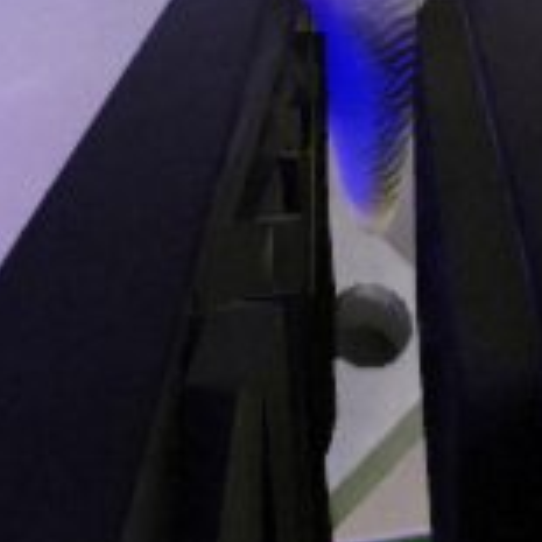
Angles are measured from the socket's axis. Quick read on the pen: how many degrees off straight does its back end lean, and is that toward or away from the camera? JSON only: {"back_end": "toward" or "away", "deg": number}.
{"back_end": "away", "deg": 4}

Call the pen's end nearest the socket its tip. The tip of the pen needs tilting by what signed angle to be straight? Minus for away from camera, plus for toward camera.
-4°

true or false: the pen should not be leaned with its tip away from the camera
false

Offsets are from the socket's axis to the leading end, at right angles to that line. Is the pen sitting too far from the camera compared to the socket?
Yes

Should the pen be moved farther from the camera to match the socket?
No

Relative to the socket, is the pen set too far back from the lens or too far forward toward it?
Too far back from the lens, 4.7 mm.

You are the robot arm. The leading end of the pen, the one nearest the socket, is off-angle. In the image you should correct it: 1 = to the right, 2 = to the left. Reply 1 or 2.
2

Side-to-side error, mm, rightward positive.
-1.2 mm

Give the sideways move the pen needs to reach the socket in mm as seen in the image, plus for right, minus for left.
+1.2 mm
